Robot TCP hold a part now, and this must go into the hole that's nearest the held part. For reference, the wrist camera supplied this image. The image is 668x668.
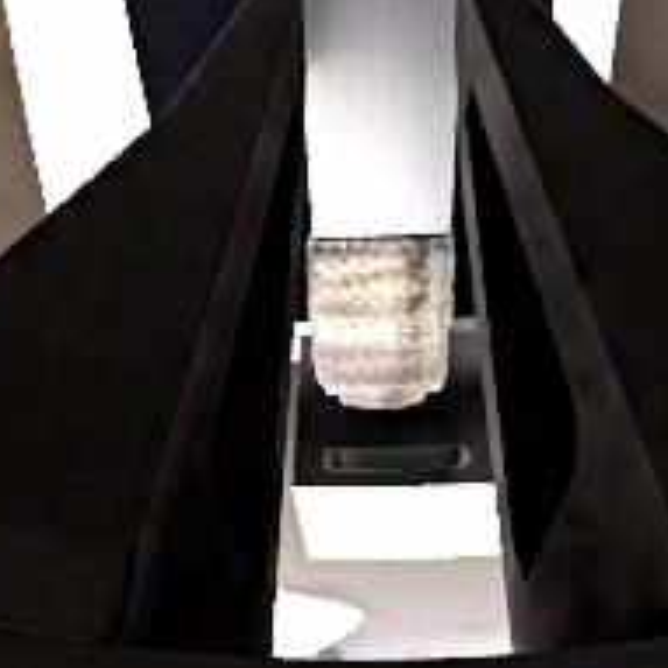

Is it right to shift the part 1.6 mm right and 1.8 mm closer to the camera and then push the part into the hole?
Yes. It's already straight, so go ahead.
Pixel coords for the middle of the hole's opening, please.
(396, 458)
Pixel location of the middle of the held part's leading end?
(382, 403)
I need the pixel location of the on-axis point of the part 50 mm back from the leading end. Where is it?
(380, 203)
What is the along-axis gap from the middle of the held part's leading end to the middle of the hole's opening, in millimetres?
16.3 mm
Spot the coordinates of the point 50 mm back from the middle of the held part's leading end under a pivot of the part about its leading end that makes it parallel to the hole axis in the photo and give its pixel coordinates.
(368, 202)
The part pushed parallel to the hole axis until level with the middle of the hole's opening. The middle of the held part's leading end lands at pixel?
(385, 450)
